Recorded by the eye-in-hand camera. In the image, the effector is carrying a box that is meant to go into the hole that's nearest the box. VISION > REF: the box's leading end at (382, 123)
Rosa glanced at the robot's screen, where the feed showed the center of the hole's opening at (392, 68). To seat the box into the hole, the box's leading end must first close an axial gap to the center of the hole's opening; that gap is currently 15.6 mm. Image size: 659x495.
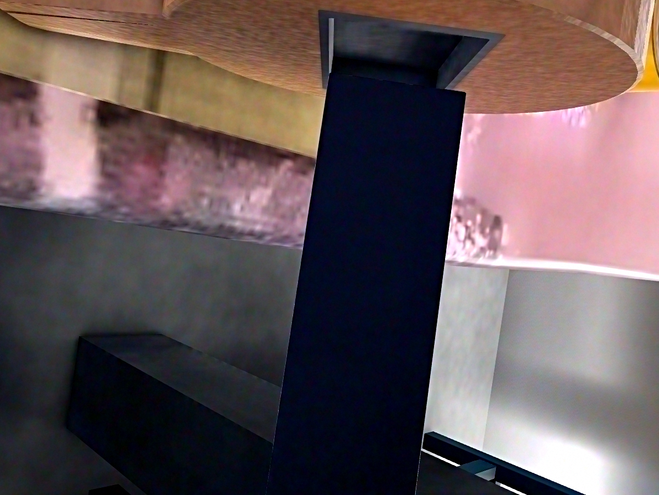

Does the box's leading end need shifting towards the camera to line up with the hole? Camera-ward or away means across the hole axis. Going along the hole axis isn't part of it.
yes

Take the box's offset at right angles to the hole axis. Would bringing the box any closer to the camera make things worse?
No

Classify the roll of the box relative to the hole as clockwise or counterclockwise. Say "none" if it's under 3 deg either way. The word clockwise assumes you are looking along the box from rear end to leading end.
none

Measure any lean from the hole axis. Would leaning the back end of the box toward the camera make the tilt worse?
Yes

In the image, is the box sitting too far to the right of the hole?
No
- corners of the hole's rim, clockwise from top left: (328, 17), (490, 39), (433, 100), (329, 86)
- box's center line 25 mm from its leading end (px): (370, 202)
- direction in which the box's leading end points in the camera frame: [0.15, -0.98, 0.10]
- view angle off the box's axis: 74 deg
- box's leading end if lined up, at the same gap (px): (385, 120)
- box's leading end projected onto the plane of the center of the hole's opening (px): (389, 72)
